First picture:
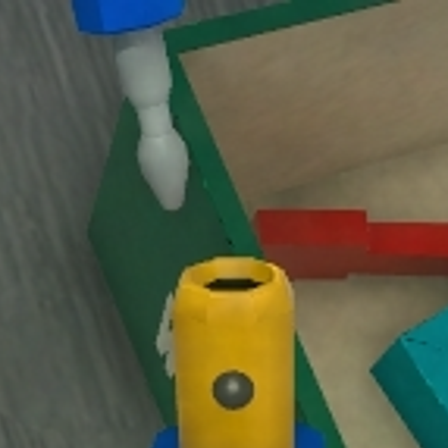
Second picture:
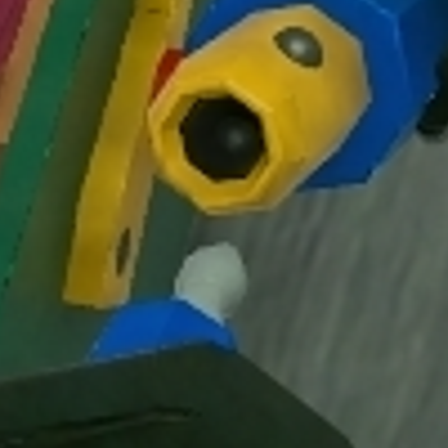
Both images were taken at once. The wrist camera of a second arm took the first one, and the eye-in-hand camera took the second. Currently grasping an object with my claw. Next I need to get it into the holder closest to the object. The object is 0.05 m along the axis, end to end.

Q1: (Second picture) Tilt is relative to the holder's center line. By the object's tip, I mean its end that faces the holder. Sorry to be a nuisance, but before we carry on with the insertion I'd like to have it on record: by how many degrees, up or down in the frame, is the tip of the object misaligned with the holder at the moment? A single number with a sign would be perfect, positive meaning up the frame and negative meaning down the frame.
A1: +3°

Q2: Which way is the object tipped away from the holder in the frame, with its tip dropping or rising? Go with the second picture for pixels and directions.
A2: rising

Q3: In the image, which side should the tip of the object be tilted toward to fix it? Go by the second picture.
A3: Right

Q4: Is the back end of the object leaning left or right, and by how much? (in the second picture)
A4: Right, 7°

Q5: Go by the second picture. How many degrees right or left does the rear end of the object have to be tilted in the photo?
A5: 7° left.

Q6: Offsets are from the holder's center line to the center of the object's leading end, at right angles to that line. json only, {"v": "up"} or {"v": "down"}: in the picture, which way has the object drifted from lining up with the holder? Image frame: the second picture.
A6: {"v": "down"}

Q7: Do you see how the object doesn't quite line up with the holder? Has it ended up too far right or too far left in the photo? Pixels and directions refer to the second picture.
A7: It's ended up too far right.

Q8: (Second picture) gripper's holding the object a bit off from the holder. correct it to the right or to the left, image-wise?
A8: to the left

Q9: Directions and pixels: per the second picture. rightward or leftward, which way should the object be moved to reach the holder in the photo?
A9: leftward
